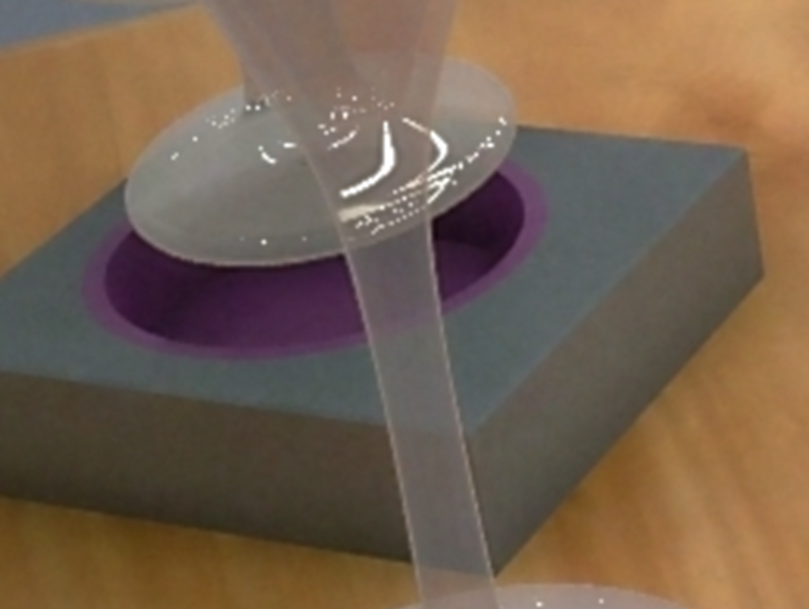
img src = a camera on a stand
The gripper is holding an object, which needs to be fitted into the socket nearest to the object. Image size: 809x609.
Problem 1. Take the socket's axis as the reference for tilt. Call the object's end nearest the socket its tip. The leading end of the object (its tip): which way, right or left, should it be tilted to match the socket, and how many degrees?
Left, 3.9°
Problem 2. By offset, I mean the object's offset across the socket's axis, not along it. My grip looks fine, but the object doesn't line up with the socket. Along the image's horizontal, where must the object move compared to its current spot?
To the left of it.
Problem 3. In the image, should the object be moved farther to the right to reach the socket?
No
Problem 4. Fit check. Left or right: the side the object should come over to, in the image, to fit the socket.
Left
